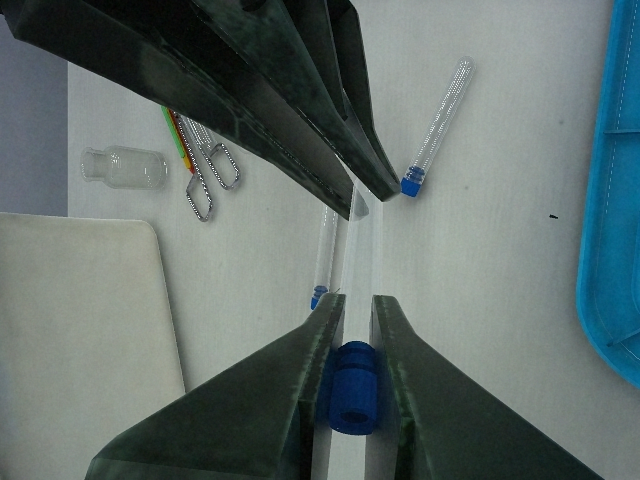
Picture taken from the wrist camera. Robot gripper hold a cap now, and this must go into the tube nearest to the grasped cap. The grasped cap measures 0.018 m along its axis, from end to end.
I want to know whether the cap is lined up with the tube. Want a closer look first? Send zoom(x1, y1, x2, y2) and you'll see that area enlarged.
zoom(240, 260, 440, 460)
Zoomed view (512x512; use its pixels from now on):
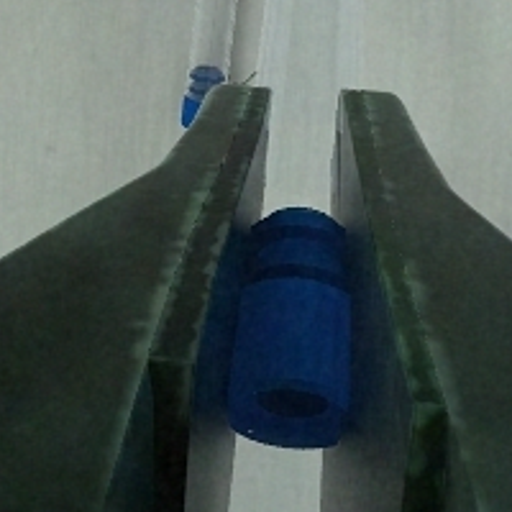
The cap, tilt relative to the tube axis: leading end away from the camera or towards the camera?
Towards
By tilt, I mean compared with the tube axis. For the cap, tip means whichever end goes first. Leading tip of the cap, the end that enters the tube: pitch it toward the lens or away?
Away
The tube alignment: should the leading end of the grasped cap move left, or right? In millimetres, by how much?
0 mm
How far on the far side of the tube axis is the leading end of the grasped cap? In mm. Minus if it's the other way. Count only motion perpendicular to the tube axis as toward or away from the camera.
0
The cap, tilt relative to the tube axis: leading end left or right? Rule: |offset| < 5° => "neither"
neither
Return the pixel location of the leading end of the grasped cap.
(300, 231)
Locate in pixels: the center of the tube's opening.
(304, 156)
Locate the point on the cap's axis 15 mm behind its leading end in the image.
(293, 383)
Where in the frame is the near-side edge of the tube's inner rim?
(307, 120)
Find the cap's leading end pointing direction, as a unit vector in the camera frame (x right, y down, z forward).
[0.11, -0.65, 0.75]
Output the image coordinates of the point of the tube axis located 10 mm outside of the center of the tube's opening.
(299, 234)
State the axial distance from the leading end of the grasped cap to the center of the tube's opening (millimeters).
10 mm
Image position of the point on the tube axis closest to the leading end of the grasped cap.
(299, 233)
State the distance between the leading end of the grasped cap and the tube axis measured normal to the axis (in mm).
0 mm
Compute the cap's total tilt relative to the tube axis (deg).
5°
